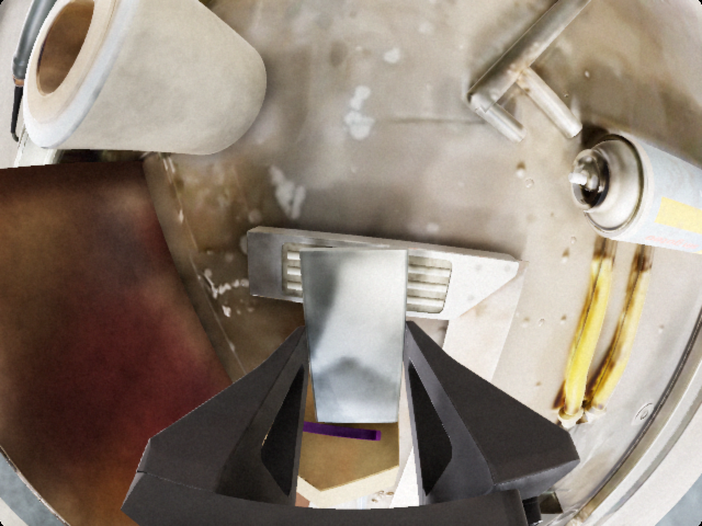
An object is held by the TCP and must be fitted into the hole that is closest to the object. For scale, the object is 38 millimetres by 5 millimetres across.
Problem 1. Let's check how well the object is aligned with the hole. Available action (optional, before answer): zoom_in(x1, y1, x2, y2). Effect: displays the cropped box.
zoom_in(230, 170, 540, 480)
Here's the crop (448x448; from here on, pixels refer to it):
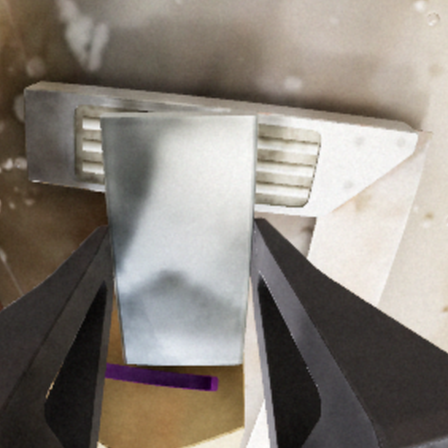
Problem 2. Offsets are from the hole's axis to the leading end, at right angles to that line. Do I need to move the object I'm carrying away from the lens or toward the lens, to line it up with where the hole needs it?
I need to move it toward the lens.
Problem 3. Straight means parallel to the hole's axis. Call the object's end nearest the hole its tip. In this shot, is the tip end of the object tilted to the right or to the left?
It's tilted to the right.
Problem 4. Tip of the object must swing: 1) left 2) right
1
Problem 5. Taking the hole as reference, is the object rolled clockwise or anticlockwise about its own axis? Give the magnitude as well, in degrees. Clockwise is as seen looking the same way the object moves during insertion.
5° anticlockwise
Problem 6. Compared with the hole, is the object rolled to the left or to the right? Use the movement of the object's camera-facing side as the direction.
right
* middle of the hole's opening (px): (151, 377)
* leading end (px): (182, 359)
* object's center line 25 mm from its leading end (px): (182, 300)
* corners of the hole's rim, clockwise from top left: (94, 361), (212, 376), (211, 390), (89, 374)
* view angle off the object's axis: 44°
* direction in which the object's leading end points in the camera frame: [0.02, 0.96, 0.27]
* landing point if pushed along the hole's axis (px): (181, 372)
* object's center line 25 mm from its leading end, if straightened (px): (188, 300)
